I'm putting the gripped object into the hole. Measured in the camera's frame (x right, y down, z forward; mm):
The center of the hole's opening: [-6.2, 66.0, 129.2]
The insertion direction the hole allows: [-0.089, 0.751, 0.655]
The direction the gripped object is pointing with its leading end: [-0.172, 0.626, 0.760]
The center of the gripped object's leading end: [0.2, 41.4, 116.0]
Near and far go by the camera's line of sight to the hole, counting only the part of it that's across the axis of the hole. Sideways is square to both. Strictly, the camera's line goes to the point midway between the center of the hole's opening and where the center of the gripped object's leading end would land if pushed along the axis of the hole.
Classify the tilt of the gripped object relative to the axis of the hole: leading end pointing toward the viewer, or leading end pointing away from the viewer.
away

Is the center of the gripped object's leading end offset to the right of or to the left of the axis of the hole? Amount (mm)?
3.0 mm right

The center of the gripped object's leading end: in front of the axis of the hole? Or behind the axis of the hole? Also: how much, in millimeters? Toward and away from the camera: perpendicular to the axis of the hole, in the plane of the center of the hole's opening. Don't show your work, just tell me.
6.7 mm behind

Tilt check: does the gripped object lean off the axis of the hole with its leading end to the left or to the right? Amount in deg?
6° left
